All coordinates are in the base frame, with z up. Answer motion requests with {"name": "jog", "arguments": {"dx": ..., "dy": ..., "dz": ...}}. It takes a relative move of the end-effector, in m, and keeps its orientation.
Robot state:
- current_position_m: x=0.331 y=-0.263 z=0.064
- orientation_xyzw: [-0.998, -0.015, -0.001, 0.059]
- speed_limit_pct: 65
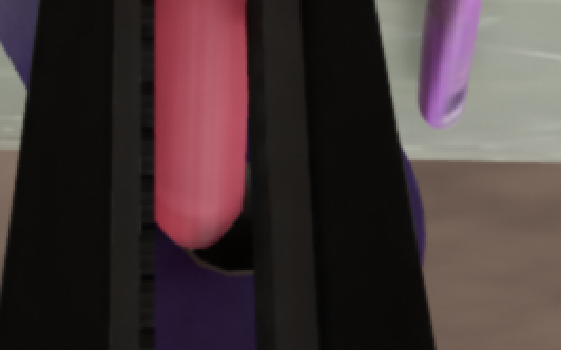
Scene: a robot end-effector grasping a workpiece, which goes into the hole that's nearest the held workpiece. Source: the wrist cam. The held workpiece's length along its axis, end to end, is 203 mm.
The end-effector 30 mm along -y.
{"name": "jog", "arguments": {"dx": 0.000, "dy": -0.030, "dz": 0.000}}
